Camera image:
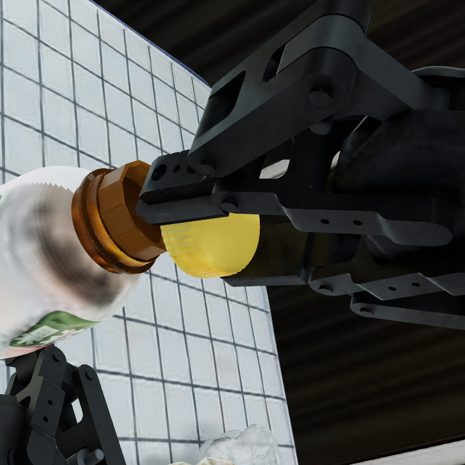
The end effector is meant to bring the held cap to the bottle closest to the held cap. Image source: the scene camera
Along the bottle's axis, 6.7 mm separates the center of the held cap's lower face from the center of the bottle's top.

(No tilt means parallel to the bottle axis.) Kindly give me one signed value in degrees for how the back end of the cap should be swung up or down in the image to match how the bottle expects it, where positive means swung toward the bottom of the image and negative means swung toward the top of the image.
-11.3°
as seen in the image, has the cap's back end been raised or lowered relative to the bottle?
it's been lowered.
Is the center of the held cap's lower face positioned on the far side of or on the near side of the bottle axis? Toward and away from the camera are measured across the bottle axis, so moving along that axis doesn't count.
Far side
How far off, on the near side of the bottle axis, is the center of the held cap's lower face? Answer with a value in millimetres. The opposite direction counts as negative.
-12
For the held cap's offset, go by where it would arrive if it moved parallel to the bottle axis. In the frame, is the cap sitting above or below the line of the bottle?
Below
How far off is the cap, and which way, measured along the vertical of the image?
13 mm toward the bottom
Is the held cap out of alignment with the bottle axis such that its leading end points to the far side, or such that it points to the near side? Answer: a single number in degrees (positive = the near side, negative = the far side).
-13.4
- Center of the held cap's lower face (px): (199, 223)
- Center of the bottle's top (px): (153, 204)
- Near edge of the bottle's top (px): (127, 215)
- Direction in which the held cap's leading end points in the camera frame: [-0.76, 0.10, 0.64]
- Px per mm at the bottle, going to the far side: 1.6
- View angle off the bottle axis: 56.8 deg
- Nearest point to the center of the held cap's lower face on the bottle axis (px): (168, 197)
